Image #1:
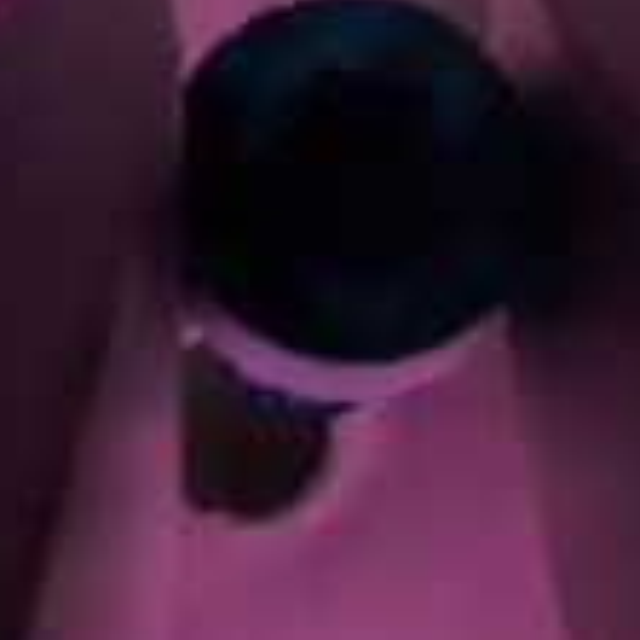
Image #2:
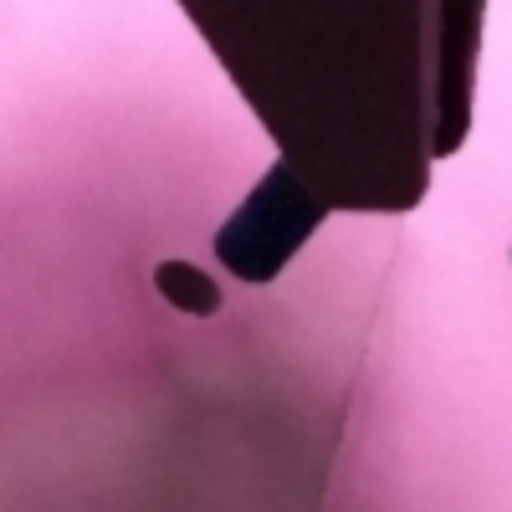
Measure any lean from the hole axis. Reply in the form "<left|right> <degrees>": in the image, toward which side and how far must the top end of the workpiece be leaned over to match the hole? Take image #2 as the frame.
left 7

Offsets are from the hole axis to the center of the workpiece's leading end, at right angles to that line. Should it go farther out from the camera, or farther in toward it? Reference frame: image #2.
Farther out from the camera, 3.0 mm.

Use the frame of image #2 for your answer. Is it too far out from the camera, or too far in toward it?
Too far in toward the camera, 3.0 mm.

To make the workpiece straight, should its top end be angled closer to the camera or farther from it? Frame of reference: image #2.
It should be angled farther from the camera.

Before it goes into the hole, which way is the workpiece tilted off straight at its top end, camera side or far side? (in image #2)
Camera side

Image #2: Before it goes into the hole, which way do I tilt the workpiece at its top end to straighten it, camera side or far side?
Far side

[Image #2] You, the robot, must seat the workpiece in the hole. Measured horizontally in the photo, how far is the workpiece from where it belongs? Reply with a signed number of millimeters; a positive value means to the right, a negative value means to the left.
+3.4 mm

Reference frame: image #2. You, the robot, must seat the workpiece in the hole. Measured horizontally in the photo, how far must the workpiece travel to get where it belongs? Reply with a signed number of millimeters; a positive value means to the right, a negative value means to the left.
-3.4 mm
